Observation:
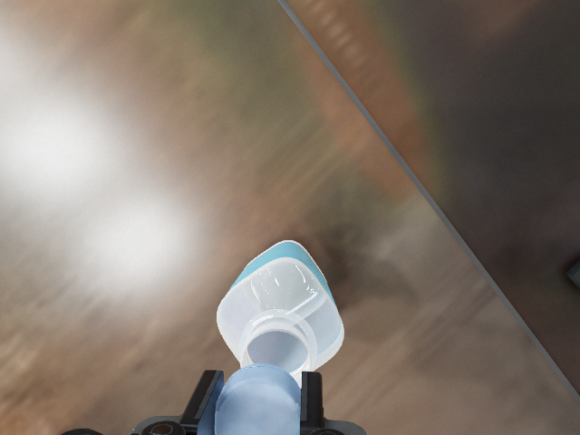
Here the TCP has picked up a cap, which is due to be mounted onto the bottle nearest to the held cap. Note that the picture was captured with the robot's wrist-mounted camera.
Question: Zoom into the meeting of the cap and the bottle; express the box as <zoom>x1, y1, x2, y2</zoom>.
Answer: <zoom>180, 275, 340, 435</zoom>
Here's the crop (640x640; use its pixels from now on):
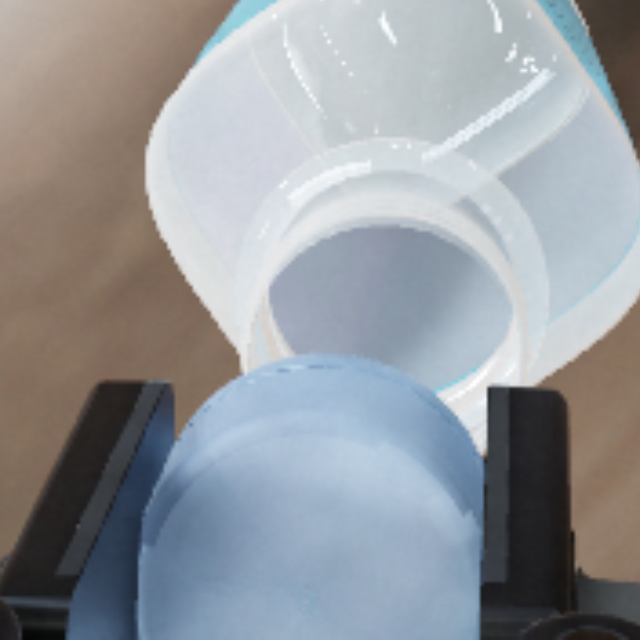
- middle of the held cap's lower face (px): x=326, y=521
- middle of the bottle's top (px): x=384, y=355
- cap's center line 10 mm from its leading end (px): x=315, y=568
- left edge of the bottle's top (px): x=240, y=336
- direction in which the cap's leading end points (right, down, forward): [0.03, 0.02, 1.00]
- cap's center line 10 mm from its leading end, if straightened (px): x=318, y=577
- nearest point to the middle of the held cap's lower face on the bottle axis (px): x=382, y=372
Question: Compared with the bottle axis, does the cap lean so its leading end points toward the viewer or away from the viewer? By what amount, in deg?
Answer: away, 4°
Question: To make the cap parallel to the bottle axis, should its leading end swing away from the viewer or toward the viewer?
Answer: toward
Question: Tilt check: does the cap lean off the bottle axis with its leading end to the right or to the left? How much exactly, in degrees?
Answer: right, 2°
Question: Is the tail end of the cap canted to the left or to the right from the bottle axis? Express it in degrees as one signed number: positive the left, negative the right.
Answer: 2
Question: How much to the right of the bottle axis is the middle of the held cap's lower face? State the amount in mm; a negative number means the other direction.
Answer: -3.2
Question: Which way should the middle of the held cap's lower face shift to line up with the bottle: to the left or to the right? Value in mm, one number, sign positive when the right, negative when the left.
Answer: 3.2
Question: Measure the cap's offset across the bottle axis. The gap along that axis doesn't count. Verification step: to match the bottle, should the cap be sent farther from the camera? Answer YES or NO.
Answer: NO
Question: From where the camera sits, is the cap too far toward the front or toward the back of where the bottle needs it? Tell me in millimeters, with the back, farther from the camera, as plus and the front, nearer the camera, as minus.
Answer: +14.4 mm
